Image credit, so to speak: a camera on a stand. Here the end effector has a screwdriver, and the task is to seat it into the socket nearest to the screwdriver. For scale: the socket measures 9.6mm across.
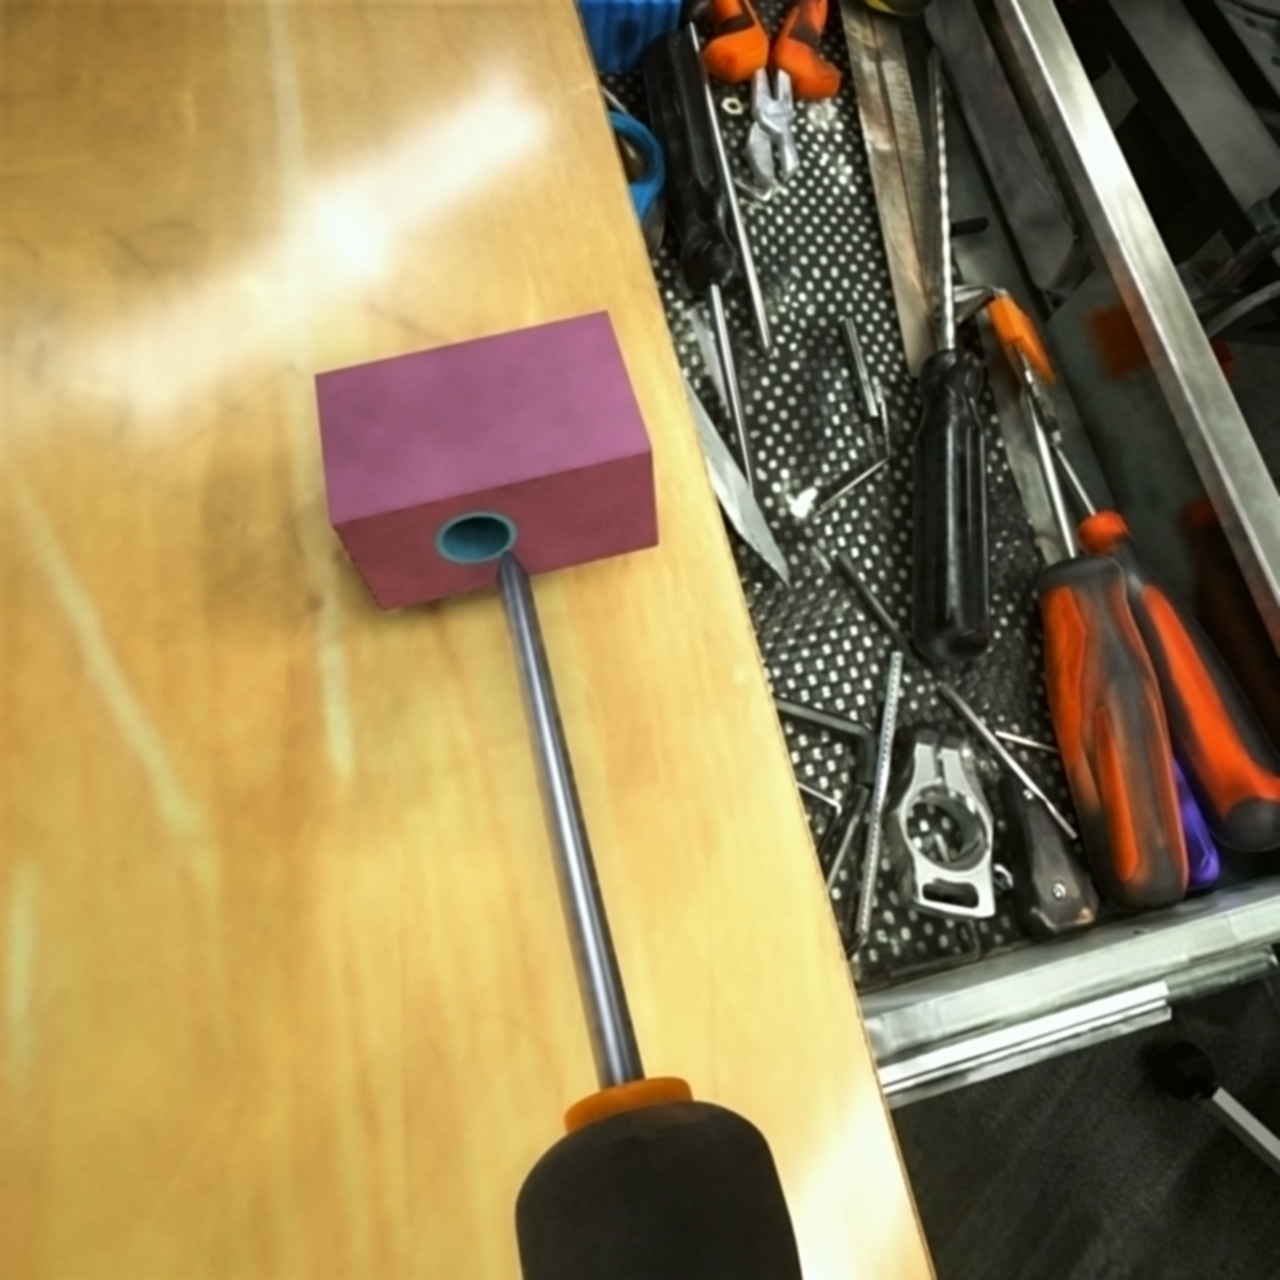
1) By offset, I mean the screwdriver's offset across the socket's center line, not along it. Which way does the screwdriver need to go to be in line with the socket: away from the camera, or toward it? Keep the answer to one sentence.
It needs to go away from the camera.
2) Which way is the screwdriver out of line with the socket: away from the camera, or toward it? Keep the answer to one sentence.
It is out of line toward the camera.
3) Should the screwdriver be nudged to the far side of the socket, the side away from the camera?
Yes
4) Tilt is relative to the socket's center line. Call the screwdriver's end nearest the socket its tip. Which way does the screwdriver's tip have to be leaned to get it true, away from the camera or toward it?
Toward
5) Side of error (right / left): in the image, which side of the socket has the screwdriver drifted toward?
Right
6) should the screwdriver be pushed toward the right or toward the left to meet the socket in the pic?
toward the left
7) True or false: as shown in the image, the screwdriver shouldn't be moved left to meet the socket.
False
